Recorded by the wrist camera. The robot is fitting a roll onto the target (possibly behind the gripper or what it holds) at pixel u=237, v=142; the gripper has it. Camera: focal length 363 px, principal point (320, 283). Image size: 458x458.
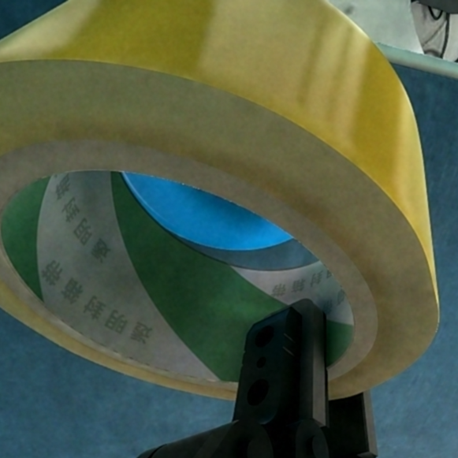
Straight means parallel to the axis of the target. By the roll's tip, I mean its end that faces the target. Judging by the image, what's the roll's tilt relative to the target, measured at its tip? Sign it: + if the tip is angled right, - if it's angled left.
18°
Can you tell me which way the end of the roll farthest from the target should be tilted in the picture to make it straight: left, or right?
Right
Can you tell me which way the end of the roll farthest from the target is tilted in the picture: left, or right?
Left
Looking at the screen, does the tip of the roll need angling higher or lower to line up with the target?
Lower
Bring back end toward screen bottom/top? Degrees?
Toward screen top, 16°
